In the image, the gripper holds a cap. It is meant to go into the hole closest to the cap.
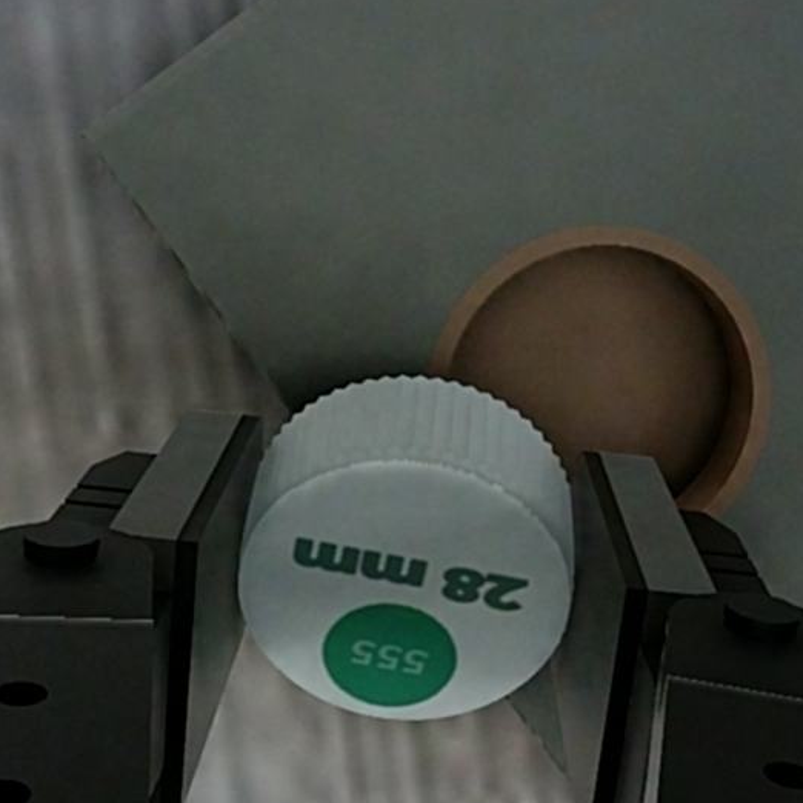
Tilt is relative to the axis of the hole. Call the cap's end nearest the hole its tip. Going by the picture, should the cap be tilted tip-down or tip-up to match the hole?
tip-down
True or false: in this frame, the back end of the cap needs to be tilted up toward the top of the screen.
True
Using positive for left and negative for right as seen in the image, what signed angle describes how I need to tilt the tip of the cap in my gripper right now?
8°
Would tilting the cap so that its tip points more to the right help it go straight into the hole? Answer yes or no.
no
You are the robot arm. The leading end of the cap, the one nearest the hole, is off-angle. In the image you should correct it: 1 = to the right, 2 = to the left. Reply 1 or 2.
2
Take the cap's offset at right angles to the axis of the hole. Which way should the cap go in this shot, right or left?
It should go right.
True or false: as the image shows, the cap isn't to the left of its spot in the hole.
False
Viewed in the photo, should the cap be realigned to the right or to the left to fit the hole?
Right
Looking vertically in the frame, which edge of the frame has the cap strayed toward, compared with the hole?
The bottom edge
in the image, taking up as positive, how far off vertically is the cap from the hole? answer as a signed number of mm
-9.3 mm
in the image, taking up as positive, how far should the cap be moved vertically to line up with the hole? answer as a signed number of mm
+9.3 mm
